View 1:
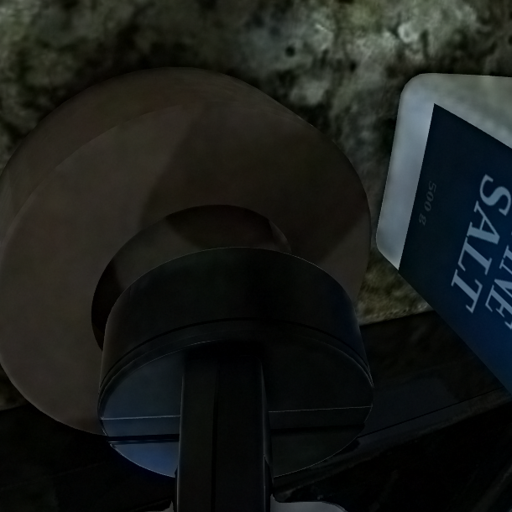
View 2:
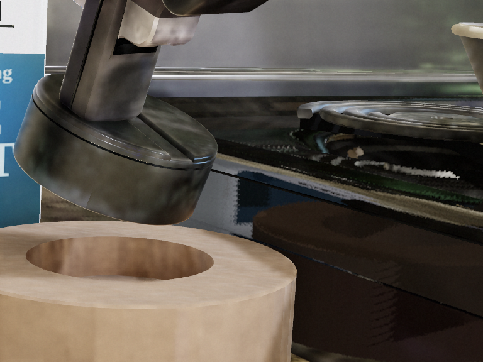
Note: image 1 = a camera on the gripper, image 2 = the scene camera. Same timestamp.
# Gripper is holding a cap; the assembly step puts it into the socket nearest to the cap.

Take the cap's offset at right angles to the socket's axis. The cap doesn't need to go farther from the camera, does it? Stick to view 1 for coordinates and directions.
Yes, it does.
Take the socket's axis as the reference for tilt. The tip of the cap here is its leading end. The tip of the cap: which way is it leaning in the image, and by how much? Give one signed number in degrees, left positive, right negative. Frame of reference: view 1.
-20°
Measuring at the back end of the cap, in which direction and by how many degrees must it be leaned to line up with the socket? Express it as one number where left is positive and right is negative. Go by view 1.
-20°
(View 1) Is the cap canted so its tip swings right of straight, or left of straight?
Right
